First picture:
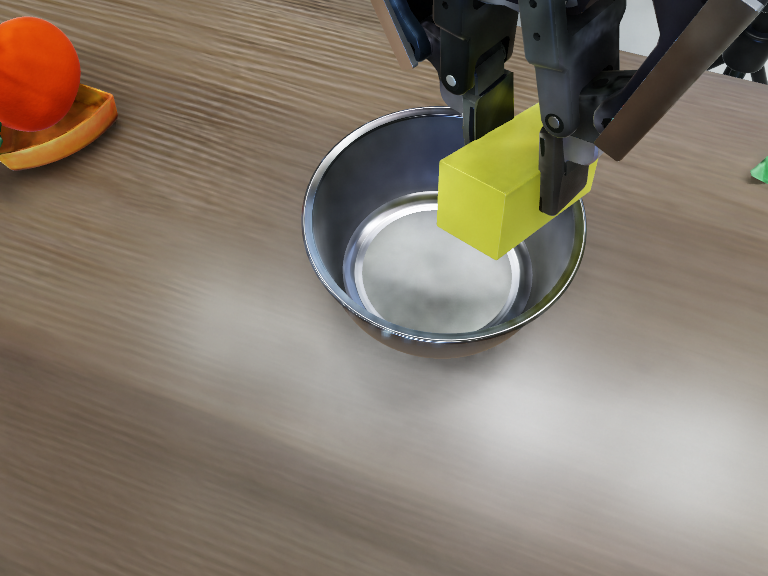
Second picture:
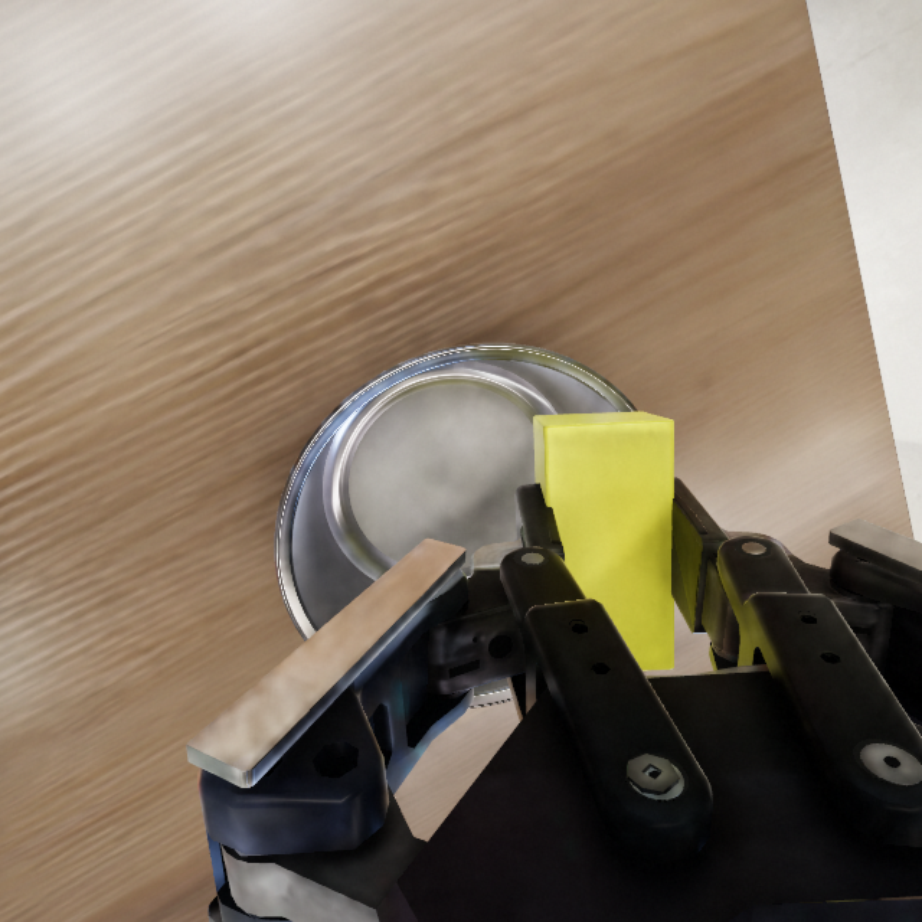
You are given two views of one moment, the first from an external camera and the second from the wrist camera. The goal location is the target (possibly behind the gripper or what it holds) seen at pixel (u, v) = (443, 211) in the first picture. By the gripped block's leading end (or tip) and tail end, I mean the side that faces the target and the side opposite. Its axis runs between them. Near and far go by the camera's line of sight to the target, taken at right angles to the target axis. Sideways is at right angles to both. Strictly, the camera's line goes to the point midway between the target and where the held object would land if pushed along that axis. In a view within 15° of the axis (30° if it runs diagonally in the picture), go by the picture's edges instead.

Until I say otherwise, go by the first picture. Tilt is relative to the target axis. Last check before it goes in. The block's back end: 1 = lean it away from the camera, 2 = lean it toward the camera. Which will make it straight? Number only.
2

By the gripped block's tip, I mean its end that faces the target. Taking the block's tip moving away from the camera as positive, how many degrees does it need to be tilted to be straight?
17°

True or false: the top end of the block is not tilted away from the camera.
False

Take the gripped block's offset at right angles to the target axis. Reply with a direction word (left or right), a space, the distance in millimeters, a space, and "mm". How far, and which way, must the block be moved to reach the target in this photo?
left 27.9 mm

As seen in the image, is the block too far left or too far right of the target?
Too far right

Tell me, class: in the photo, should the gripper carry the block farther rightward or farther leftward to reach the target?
It should carry it farther leftward.

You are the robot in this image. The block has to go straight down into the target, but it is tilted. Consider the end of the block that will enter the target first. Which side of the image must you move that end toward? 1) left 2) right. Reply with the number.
1

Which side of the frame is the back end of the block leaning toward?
Left

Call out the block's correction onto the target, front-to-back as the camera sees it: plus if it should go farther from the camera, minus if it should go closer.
+4.2 mm

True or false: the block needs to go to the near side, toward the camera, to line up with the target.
False
